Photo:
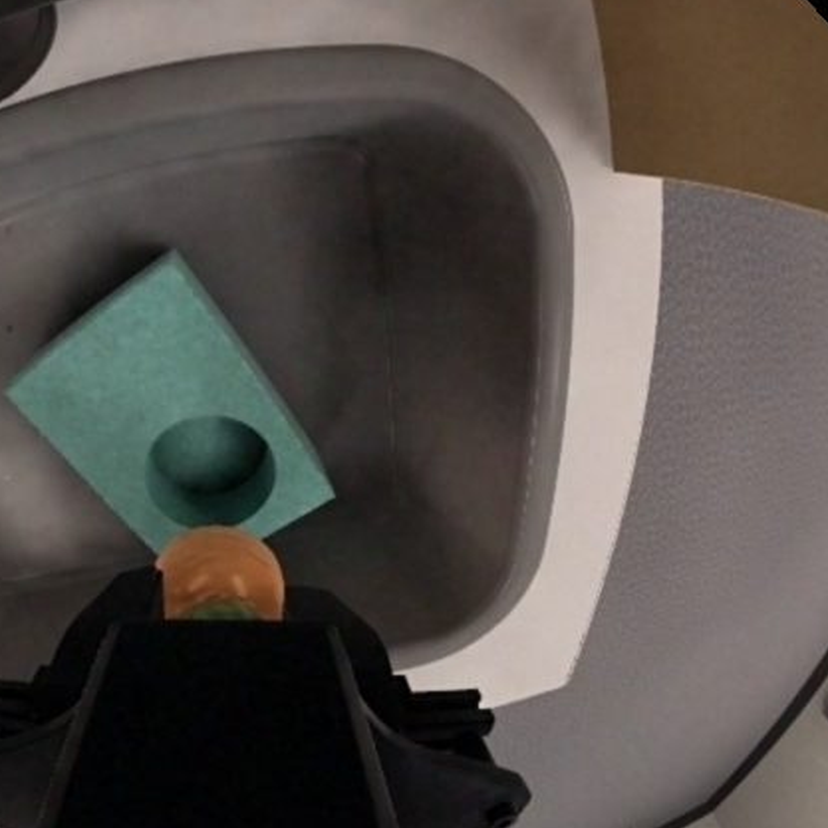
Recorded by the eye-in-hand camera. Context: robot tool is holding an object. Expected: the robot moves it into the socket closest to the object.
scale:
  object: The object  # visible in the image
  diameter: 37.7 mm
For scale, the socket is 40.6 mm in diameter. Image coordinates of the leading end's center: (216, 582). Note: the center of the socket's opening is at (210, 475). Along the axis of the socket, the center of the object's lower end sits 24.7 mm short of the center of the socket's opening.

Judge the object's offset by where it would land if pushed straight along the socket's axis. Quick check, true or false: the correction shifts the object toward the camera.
True
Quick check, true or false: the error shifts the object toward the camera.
False
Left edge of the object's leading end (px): (152, 586)
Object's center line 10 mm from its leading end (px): (217, 600)
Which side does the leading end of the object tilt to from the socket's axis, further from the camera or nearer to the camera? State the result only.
Further
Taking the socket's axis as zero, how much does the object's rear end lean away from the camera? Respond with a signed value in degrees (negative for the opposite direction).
-9
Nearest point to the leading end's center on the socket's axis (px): (213, 520)
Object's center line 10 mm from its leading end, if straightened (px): (218, 605)
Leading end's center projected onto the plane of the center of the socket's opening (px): (213, 533)
